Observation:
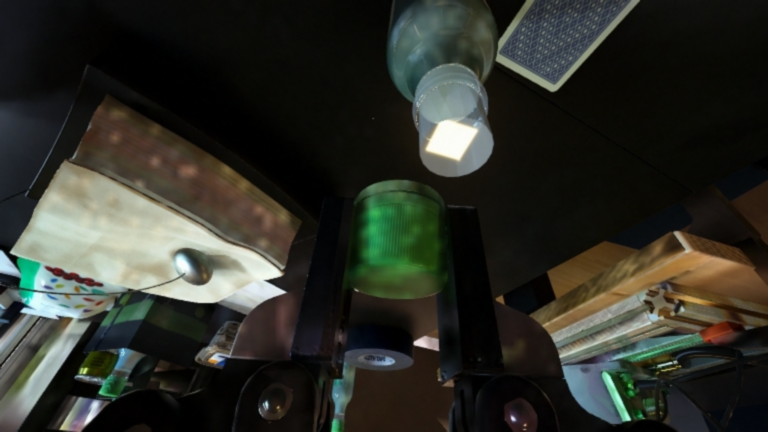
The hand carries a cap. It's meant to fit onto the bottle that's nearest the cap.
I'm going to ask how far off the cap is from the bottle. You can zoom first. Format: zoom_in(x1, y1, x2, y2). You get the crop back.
zoom_in(300, 90, 590, 380)
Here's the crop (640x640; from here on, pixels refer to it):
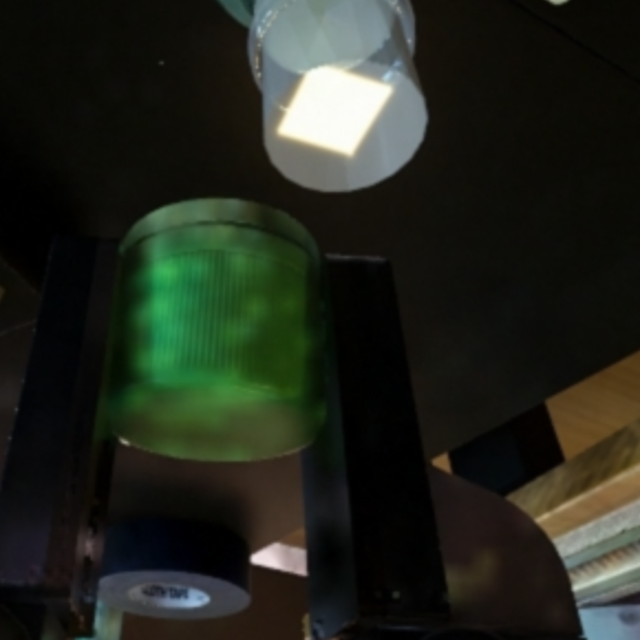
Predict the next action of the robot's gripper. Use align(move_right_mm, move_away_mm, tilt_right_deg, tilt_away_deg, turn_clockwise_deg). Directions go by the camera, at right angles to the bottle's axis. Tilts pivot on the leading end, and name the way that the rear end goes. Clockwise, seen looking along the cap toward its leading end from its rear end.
align(16.9, -6.8, 2, -8, 0)
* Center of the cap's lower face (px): x=219, y=259
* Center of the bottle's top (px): x=344, y=132
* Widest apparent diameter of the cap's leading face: 198 px
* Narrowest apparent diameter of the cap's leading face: 112 px
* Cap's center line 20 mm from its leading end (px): x=213, y=407
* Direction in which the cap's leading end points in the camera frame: [0.06, -0.84, 0.54]
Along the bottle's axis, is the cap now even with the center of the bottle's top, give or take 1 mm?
No
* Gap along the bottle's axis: 14.9 mm
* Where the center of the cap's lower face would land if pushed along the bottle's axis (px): x=221, y=182
